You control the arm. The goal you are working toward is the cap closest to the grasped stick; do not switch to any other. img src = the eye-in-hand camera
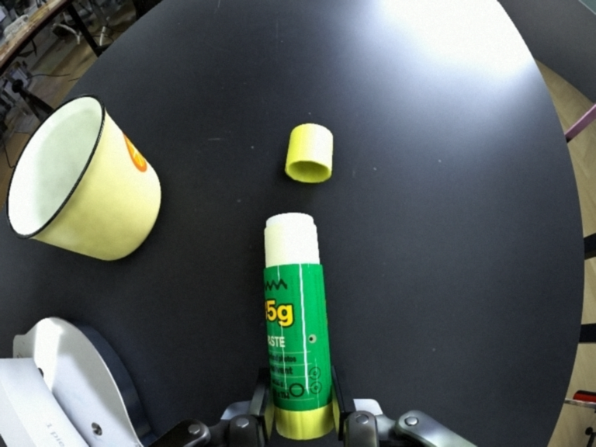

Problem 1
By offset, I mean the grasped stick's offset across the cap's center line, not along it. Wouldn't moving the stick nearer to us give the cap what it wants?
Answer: No

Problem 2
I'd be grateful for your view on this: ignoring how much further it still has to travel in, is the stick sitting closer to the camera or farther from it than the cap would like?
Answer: closer

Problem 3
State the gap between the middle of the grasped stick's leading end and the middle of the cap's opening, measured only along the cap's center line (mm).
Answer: 40

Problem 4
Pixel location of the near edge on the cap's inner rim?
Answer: [309, 161]

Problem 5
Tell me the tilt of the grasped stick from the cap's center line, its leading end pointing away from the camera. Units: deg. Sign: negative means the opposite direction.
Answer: -1

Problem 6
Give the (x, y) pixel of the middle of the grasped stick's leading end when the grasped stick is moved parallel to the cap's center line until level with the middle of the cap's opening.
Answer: [297, 155]

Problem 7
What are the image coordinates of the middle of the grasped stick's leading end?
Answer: [289, 220]

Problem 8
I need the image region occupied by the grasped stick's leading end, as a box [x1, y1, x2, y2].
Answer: [266, 212, 313, 227]

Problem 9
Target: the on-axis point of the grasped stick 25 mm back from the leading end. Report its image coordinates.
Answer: [292, 267]

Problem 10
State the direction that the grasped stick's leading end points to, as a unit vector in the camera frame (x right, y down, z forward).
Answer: [-0.07, -0.95, 0.29]

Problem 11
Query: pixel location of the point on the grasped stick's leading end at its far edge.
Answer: [289, 227]

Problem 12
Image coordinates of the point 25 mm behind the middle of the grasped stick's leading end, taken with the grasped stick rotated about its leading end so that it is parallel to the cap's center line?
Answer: [283, 267]

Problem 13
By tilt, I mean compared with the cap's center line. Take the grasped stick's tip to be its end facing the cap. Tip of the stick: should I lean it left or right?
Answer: Right.

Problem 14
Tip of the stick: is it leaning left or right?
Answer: Left.

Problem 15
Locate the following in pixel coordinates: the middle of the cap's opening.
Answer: [308, 172]
